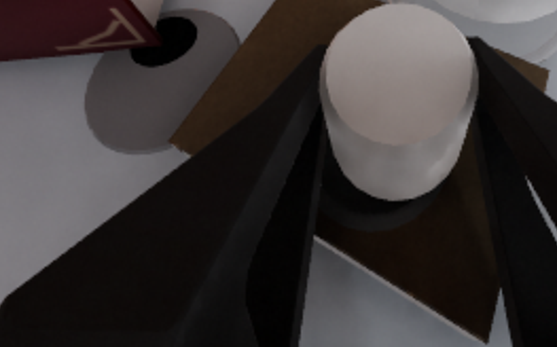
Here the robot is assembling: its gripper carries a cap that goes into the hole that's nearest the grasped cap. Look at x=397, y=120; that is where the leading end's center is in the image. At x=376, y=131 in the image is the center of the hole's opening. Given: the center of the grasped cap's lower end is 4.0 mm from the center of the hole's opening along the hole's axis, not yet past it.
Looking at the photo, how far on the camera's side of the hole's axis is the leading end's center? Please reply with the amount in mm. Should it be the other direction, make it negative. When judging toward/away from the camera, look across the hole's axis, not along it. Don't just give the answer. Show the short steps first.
Leading end at x=397, y=120, hole at x=376, y=131
Gap along the axis ≈ 4.0 mm
Pushed straight in, it lands at x=396, y=124
Its miss has a component of 6.1 px farther from the camera
Scale that way ≈ 3.84 px/mm
Offset = 6.1 / 3.84 = 1.6 mm
Answer: -1.6
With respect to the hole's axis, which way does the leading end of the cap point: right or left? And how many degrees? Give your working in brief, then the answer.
Leading end at x=397, y=120
20 mm back along its center line: x=397, y=85
If it were straight, that would be at x=398, y=91
The difference has a component of 0.4 px left
At about 4.25 px/mm, that's 0.4 / 4.25 = 0.1 mm
Its back end leans asin(0.1 / 20) = 0° that way
Answer: 0°
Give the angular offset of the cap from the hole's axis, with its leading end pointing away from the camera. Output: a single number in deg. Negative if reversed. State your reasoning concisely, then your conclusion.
If it were straight, the cap would be seen about 18° from end-on
It's seen about 22° from end-on
Its back end leans 22 - 18 = 4° farther from the camera, so its leading end points closer to the camera
Answer: -4
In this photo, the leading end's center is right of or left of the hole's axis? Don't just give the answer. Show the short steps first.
Leading end at x=397, y=120, hole at x=376, y=131
Gap along the axis ≈ 4.0 mm
Pushed straight in, it lands at x=396, y=124
Its miss has a component of 20.5 px right
Scale that way ≈ 3.63 px/mm
Offset = 20.5 / 3.63 = 5.6 mm
Answer: Right
